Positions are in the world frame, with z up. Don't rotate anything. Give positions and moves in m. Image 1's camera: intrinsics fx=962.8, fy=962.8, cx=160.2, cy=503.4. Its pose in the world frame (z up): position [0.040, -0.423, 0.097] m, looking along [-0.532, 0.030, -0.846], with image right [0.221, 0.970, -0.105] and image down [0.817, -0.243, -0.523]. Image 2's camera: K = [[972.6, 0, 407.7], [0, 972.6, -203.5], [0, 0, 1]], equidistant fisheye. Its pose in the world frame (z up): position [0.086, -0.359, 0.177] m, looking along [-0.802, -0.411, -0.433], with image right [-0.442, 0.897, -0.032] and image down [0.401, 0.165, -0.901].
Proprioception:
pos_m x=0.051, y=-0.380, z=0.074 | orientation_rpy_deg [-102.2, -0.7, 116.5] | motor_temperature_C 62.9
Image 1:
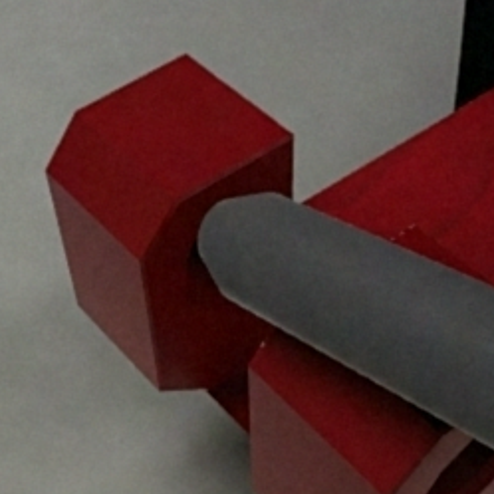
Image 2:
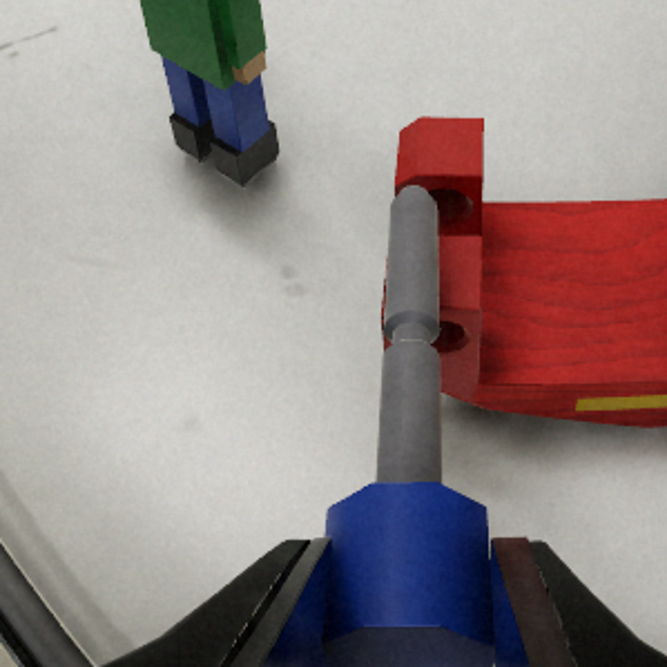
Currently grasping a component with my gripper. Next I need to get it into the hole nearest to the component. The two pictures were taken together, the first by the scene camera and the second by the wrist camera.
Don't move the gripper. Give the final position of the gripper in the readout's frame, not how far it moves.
x=0.051, y=-0.380, z=0.074
